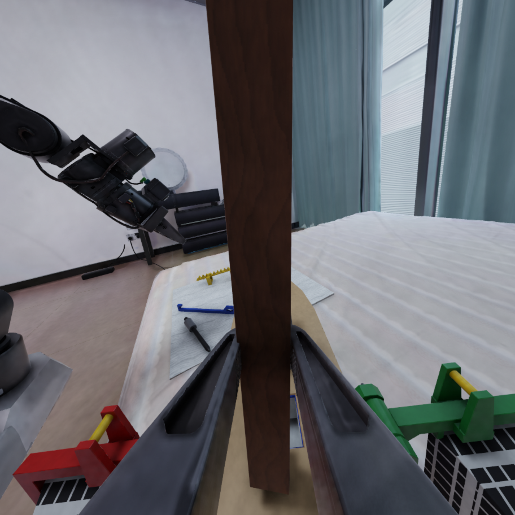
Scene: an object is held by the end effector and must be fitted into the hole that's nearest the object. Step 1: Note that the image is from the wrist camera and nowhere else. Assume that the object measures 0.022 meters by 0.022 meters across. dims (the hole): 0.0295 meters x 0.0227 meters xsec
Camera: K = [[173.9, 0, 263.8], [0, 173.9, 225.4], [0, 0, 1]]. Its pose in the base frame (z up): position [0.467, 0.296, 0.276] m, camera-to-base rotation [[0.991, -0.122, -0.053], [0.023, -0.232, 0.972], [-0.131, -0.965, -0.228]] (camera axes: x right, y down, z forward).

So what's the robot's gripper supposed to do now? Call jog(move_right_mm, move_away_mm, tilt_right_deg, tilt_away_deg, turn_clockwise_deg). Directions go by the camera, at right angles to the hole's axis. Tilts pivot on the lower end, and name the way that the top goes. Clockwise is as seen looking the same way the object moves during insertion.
jog(13.3, 24.2, -5, 2, -8)

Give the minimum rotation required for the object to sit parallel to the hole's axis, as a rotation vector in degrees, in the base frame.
[-1, -6, 0]

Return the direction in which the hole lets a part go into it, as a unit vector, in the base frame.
[0.00, 0.00, -1.00]

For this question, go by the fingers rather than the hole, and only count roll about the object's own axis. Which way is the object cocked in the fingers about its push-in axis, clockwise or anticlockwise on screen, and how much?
clockwise, 8°

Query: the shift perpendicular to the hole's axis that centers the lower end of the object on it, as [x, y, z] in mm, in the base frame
[8.9, 26.2, 0.0]

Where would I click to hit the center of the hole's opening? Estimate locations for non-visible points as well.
[283, 418]

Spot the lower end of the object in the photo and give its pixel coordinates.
[271, 461]

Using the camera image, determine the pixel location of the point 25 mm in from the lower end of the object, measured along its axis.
[270, 435]

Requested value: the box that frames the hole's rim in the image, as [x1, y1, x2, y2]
[267, 393, 304, 450]

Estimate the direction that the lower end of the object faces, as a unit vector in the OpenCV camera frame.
[0.03, 0.97, 0.26]

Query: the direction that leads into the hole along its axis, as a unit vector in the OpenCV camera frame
[0.13, 0.96, 0.23]

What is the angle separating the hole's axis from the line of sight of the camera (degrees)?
29

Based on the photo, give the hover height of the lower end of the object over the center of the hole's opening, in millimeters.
11.9

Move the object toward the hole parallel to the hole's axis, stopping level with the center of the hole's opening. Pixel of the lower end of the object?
[273, 474]
